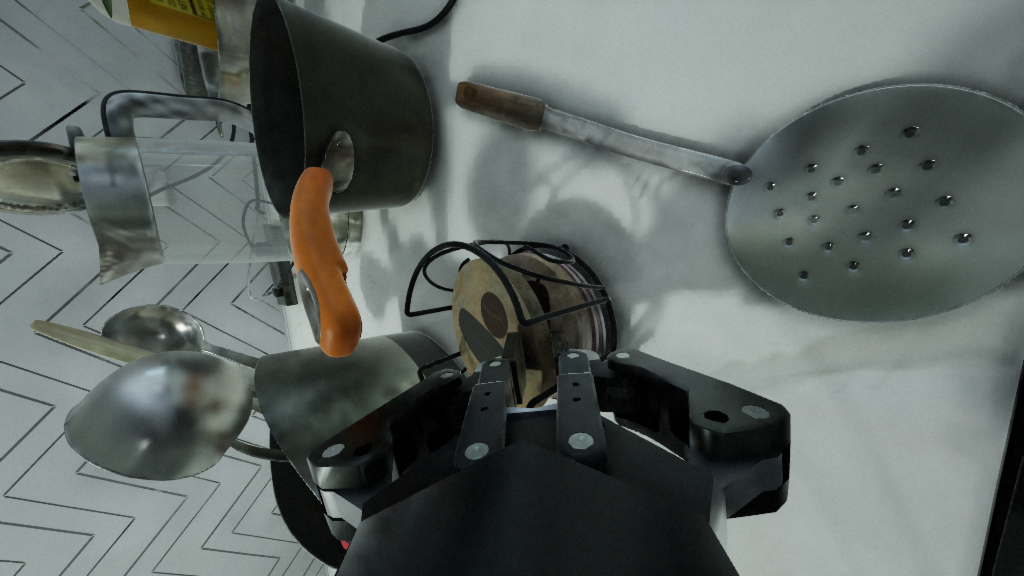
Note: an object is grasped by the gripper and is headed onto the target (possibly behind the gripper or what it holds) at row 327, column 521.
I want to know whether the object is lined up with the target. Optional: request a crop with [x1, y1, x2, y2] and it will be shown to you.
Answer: [370, 170, 650, 450]
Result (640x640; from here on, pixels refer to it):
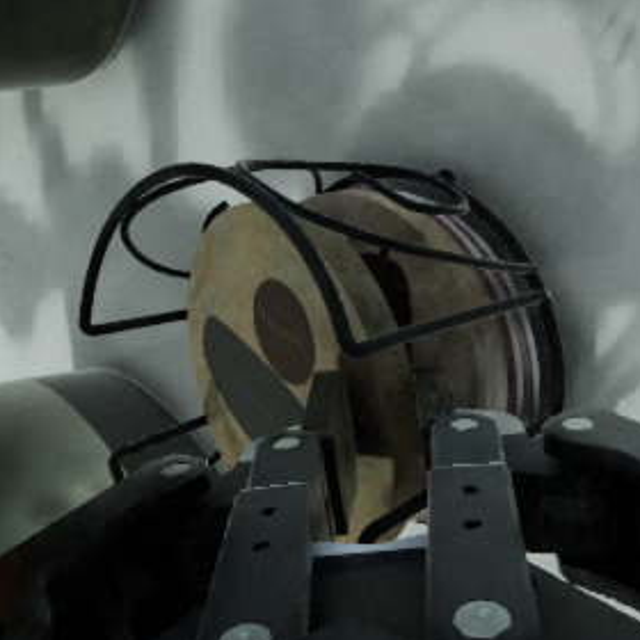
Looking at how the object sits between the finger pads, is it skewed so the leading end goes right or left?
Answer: right
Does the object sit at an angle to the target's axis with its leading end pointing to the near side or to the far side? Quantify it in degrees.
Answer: near side, 9 degrees
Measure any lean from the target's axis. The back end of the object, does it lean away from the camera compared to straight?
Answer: Yes
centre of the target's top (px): (345, 360)
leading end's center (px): (300, 377)
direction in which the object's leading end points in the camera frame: [0.81, -0.20, 0.56]
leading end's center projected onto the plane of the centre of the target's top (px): (346, 362)
